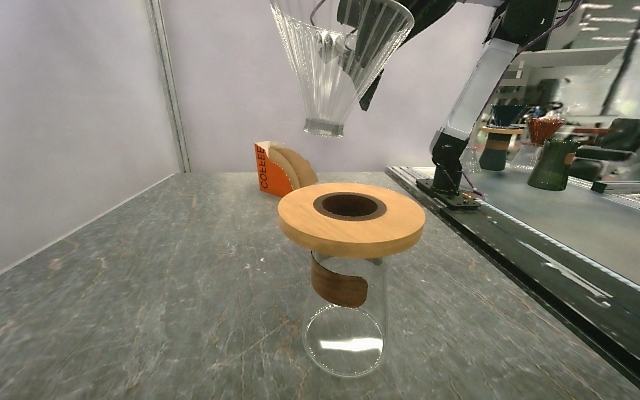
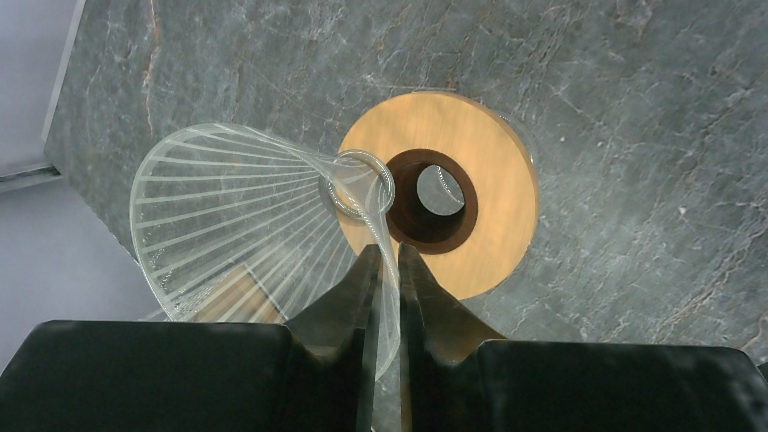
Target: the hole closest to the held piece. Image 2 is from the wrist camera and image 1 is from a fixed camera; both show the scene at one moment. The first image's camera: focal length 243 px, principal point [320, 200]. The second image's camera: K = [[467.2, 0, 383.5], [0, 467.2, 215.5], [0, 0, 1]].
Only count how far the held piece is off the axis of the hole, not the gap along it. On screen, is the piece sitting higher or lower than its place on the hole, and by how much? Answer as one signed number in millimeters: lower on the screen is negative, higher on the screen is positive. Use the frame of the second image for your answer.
+25 mm

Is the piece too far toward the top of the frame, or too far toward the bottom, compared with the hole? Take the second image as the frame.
Too far toward the top

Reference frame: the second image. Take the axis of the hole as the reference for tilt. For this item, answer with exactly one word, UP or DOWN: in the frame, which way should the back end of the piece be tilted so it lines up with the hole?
UP

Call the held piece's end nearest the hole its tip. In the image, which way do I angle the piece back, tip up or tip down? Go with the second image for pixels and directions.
Tip down

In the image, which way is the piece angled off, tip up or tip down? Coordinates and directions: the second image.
Tip up

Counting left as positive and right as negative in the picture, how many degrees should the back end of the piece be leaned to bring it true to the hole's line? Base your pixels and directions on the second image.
5°

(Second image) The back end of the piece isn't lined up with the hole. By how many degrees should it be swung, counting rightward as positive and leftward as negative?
-5°

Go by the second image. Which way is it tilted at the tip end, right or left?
left

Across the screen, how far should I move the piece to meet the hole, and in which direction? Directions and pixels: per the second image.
8 mm to the right

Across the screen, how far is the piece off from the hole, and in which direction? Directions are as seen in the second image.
8 mm to the left
